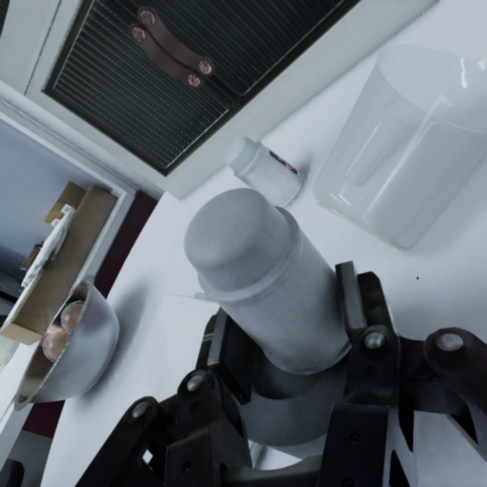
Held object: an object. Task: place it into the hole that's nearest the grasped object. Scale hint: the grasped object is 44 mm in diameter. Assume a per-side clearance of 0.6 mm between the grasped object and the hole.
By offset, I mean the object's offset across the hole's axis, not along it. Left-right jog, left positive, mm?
14 mm
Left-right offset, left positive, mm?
-14 mm
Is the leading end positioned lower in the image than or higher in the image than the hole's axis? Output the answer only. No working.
Higher
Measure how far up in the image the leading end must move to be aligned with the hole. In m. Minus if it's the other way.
-0.006
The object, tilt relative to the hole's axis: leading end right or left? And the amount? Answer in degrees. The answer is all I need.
Right, 3.2°
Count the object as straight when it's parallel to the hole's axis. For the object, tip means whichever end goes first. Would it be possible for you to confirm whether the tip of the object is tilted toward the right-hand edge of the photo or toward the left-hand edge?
It is tilted toward the right-hand edge.
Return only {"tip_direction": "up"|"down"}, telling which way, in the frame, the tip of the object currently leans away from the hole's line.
{"tip_direction": "down"}
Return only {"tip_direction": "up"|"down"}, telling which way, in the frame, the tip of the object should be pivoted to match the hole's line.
{"tip_direction": "up"}
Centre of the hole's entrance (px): x=281, y=343
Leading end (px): x=308, y=323
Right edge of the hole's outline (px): x=333, y=334
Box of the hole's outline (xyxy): [233, 294, 333, 399]
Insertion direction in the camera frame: [0.45, 0.52, 0.73]
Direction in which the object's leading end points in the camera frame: [0.50, 0.58, 0.65]
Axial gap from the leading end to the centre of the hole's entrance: 0.002 m
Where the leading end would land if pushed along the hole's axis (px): x=310, y=325
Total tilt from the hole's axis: 6.2°
